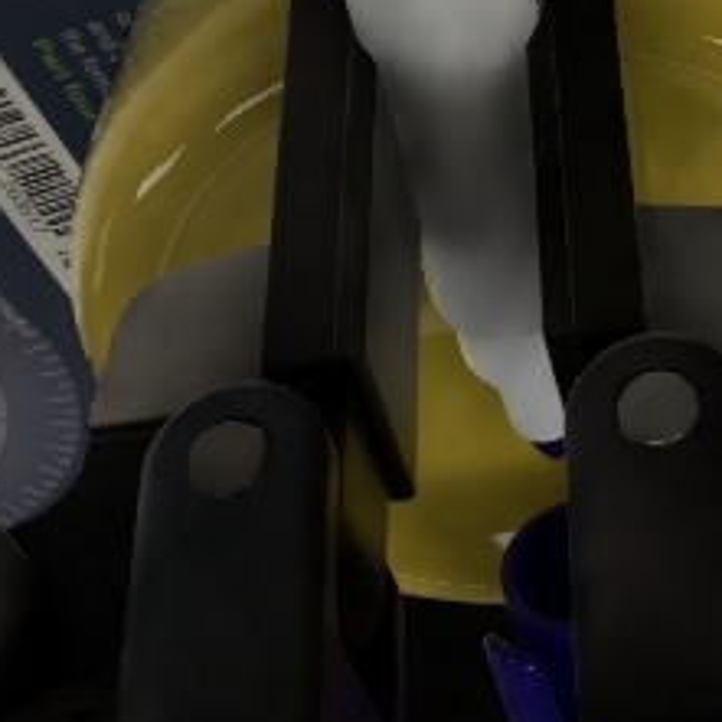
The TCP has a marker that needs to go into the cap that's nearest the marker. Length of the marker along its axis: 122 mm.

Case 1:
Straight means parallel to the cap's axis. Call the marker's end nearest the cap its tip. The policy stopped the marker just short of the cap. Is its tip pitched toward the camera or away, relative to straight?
Its tip is pitched away from the camera.

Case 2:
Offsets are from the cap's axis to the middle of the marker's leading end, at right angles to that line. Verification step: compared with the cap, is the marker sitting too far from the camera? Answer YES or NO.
YES

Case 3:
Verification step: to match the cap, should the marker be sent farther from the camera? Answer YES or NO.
NO
